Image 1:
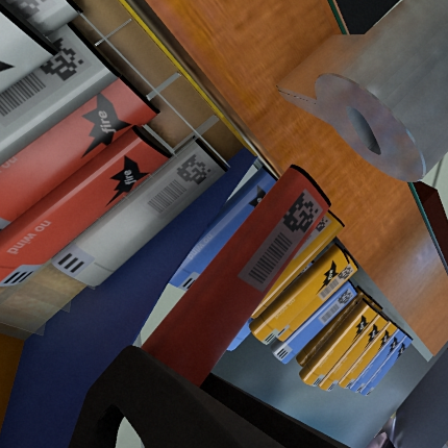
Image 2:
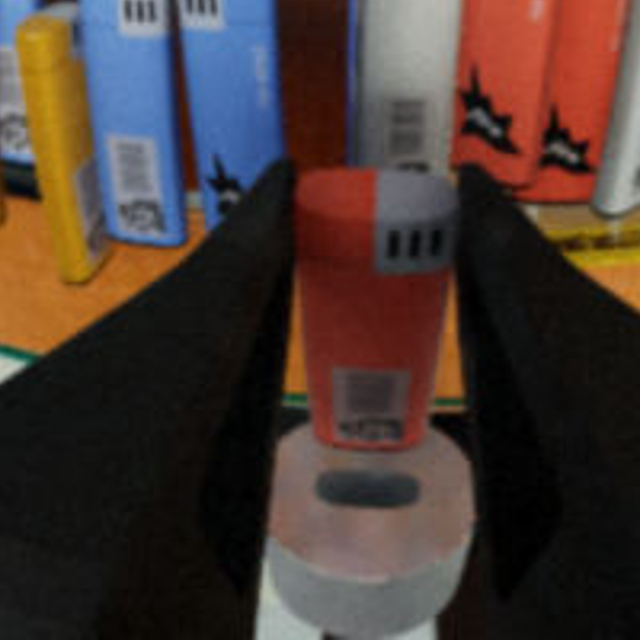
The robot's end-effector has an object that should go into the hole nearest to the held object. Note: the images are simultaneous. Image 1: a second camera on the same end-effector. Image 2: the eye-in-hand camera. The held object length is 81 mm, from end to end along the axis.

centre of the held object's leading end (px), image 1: [312, 185]
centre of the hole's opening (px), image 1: [363, 131]
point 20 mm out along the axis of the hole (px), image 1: [327, 167]
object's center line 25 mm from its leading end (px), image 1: [268, 241]
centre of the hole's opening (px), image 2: [367, 489]
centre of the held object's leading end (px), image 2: [369, 430]
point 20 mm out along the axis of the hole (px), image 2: [369, 447]
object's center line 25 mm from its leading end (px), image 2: [370, 379]
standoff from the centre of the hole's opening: 28.8 mm
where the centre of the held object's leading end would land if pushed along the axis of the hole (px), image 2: [366, 492]
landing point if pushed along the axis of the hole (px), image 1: [365, 132]
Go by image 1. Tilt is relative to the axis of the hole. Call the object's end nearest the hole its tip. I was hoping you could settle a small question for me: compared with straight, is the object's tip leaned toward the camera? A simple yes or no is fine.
No
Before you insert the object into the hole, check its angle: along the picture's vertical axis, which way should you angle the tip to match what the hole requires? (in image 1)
Down
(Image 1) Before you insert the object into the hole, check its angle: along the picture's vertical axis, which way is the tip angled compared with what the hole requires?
Up
